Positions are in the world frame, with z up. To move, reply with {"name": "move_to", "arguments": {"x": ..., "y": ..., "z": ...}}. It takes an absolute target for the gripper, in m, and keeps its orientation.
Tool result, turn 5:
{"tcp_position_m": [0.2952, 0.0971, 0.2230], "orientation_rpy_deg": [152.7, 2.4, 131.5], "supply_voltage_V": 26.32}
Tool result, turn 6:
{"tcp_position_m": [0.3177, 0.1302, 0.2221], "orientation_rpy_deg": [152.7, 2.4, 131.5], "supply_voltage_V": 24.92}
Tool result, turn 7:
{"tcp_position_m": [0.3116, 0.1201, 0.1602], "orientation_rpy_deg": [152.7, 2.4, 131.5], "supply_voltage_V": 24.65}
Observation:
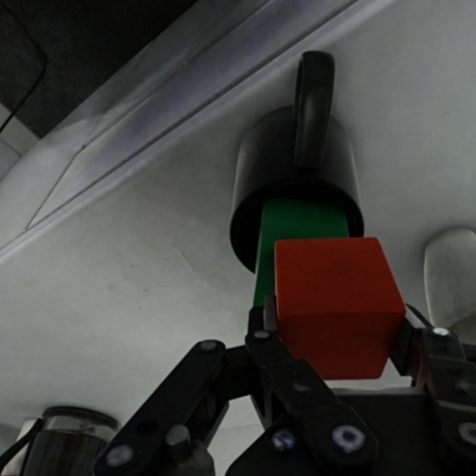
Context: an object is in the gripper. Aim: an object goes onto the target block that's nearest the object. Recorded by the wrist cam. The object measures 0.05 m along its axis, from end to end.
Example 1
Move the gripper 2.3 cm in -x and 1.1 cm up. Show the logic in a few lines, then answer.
Now at [0.3116, 0.1201, 0.1602]
Move by [-0.0230, 0.0000, 0.0110]
x: 0.3116 - 0.0230 = 0.2886
y: 0.1201 + 0.0000 = 0.1201
z: 0.1602 + 0.0110 = 0.1712
So: {"name": "move_to", "arguments": {"x": 0.2886, "y": 0.1201, "z": 0.1712}}
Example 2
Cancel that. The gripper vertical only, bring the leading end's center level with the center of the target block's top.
{"name": "move_to", "arguments": {"x": 0.3116, "y": 0.1201, "z": 0.1559}}
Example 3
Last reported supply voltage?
24.65 V
